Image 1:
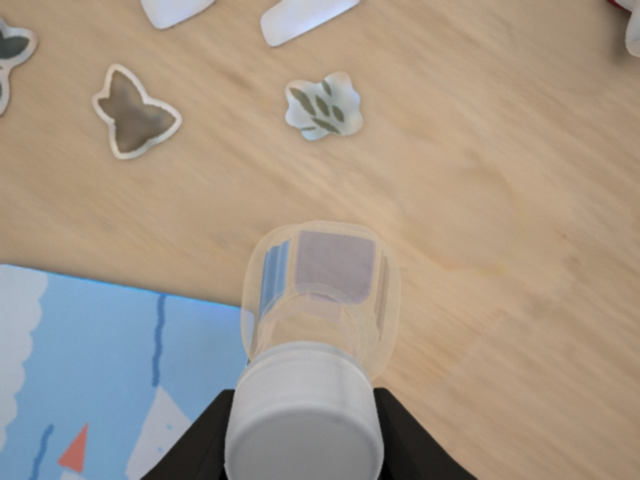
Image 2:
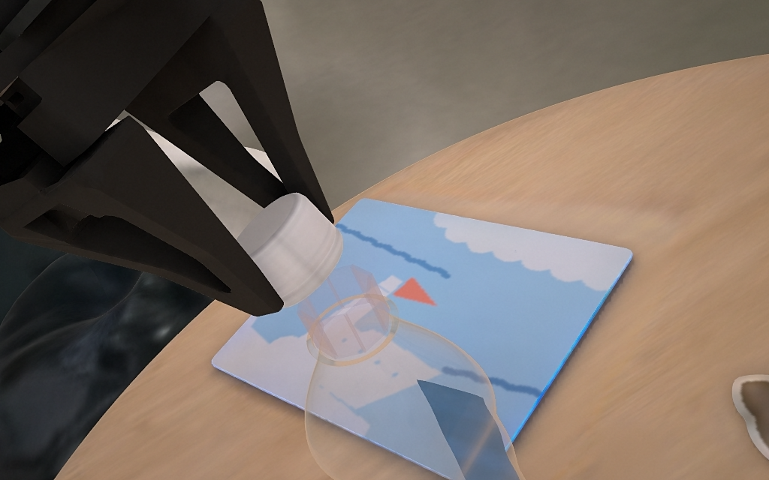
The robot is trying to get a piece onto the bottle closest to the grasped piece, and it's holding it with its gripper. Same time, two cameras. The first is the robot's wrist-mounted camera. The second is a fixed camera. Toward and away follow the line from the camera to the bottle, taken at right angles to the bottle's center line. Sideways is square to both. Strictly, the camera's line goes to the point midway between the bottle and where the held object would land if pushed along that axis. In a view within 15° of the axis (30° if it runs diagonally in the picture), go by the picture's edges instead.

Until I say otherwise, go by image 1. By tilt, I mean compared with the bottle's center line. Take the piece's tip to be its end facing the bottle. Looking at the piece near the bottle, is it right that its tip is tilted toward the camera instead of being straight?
Yes
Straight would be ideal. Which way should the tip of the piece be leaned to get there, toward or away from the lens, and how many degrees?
Away from the lens, 18°
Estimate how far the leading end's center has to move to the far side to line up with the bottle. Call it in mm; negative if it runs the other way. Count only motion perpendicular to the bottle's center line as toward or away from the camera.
-5
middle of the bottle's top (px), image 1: (305, 356)
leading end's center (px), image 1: (304, 390)
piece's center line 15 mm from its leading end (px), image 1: (303, 441)
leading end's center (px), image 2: (309, 272)
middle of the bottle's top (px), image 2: (334, 292)
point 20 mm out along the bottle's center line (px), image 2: (309, 246)
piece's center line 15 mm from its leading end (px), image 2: (276, 241)
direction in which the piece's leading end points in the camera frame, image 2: [0.64, 0.66, 0.39]
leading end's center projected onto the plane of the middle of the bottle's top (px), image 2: (320, 292)
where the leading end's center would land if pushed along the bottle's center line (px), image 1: (307, 376)
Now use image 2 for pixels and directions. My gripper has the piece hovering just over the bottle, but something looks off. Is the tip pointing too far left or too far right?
Too far right.
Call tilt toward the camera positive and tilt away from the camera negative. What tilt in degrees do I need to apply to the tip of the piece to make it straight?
-12°
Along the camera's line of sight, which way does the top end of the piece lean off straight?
Away from the camera
